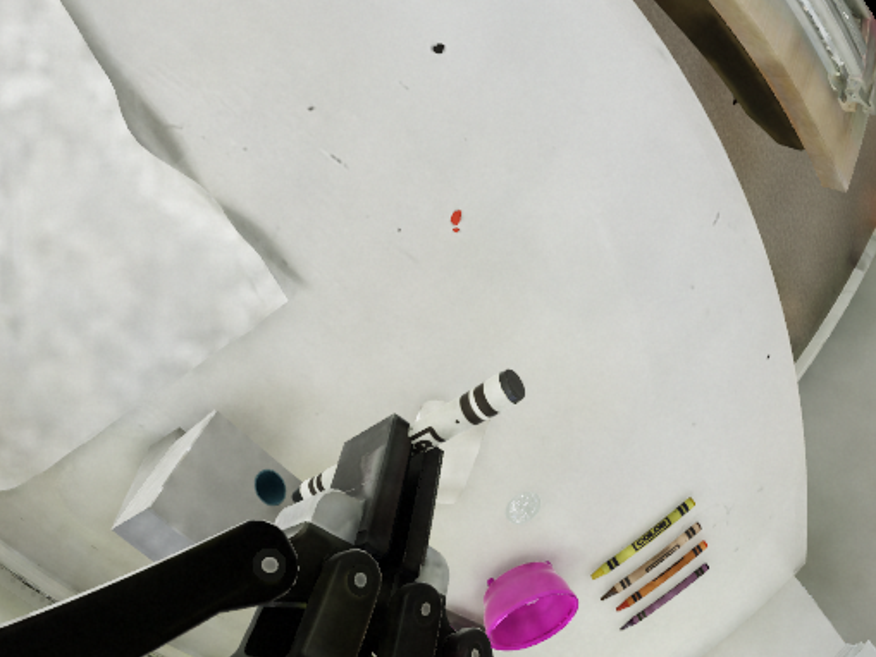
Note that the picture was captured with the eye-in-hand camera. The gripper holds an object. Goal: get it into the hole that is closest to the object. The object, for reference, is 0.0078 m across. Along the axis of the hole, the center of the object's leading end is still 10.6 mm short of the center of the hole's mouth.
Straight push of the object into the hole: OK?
Not yet. Swing the object's rear end 5 degrees to the far side, pivoting on its leading end. Move the object 7.0 mm toward the top of the picture. Then slide it straight in.
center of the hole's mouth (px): x=270, y=487
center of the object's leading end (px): x=296, y=498
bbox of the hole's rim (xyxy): [255, 470, 284, 504]
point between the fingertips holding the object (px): x=392, y=444
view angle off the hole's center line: 38 degrees
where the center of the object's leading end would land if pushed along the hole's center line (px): x=278, y=505
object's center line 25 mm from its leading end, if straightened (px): x=345, y=476
